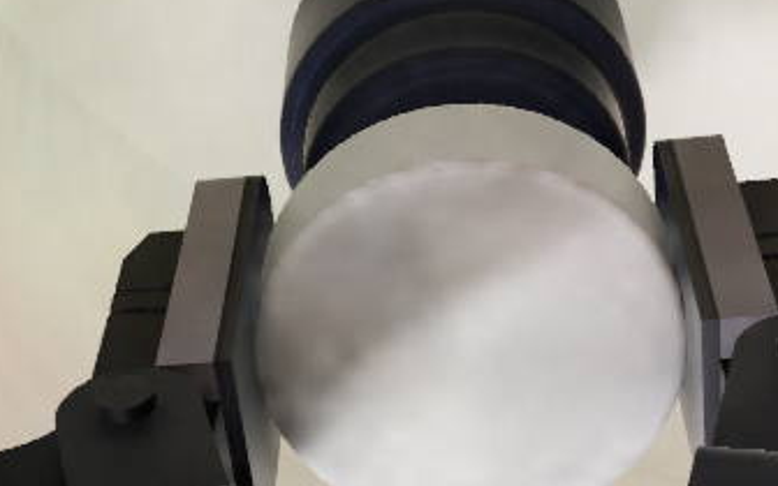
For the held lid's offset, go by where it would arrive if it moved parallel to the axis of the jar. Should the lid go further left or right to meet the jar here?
right

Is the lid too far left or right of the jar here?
left

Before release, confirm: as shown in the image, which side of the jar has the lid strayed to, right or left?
Left

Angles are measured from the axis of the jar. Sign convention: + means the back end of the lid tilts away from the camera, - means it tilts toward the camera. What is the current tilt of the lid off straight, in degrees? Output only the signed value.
-5

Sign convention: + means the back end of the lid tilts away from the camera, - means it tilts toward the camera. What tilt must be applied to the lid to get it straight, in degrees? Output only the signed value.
+5
